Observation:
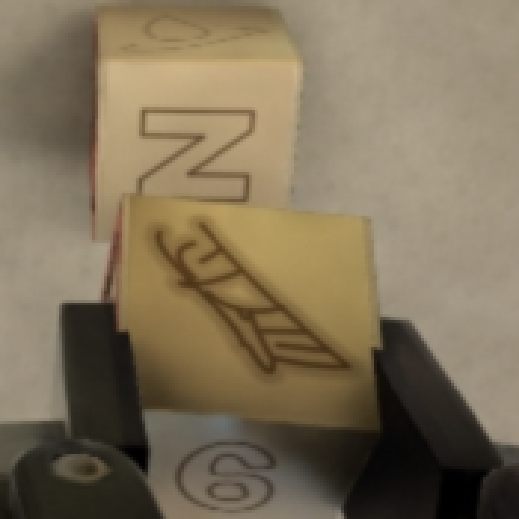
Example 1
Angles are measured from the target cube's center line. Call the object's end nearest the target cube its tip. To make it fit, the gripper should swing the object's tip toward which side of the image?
Left
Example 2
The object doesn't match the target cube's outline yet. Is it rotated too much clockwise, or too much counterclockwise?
It's rotated too much clockwise.
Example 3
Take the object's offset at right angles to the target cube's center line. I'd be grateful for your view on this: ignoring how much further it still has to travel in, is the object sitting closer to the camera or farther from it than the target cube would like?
farther
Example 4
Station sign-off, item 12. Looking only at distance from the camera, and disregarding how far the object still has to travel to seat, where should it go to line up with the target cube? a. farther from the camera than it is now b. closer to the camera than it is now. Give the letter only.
b
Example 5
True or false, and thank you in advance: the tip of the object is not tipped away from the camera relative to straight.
True
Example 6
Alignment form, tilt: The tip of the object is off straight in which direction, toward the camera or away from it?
The tip is off straight by 26° toward the camera.
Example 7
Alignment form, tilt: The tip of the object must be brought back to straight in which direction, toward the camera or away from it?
The tip must be brought back 26° away from the camera.
